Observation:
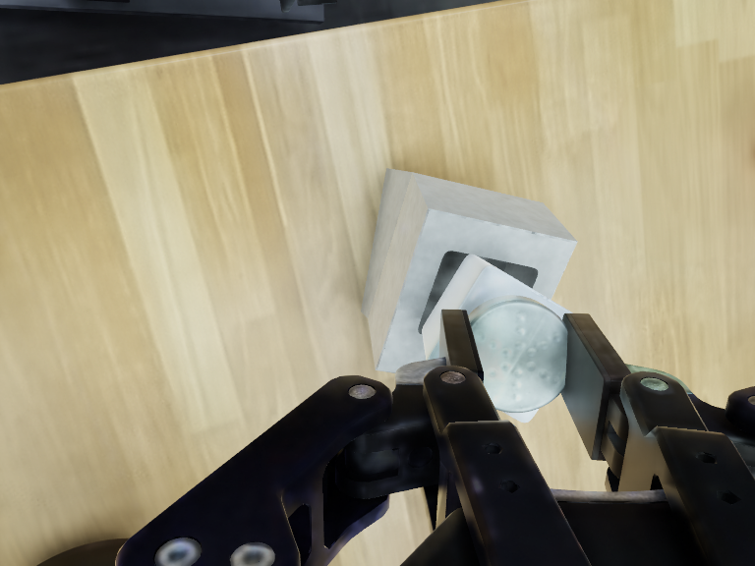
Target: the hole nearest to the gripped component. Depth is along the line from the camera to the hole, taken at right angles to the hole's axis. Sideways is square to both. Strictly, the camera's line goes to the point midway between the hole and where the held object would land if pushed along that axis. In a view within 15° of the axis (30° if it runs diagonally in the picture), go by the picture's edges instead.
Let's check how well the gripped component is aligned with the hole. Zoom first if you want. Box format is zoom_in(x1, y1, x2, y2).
zoom_in(220, 100, 600, 480)
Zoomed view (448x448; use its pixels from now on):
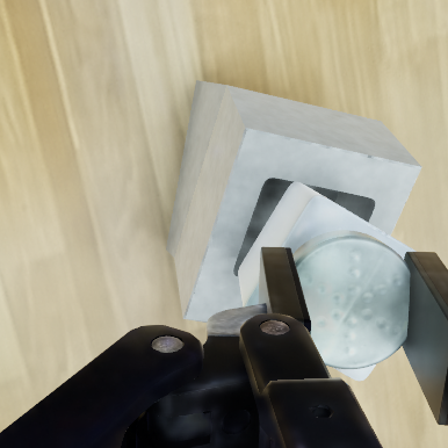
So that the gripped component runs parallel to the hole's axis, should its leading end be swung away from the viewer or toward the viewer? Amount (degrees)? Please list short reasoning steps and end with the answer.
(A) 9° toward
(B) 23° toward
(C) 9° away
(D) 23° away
Leading end at (312,255)
50 mm back along its center line: (339,289)
If it were straight, that would be at (360,360)
The difference has a component of 61.8 px toward the viewer
At about 3.1 px/mm, that's 61.8 / 3.1 = 19.9 mm
Its back end leans asin(19.9 / 50) = 23° that way, so its leading end points away from the viewer
=> B
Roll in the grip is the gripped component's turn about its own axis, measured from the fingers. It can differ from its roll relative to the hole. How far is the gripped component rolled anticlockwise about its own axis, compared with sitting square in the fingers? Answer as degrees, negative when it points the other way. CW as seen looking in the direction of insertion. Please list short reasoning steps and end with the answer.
Across its leading end, its midline runs from (283,302) to (342,207)
Square in the fingers, that would run from (310,310) to (314,199)
So it's rolled about 29° clockwise
=> -29
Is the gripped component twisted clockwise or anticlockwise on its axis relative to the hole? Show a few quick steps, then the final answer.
Across its leading end, its midline runs from (283,302) to (342,207)
Matched to the hole, that would run from (297,308) to (327,201)
So it's rolled about 16° clockwise
=> clockwise
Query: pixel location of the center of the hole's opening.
(303,238)
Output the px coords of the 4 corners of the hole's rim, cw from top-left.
(266,175), (378,199), (336,295), (230,276)
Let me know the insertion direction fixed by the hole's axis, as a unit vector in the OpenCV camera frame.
[-0.09, -0.48, 0.87]
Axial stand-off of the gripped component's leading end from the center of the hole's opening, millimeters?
10.4 mm
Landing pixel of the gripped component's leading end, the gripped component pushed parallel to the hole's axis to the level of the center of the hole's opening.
(304,238)
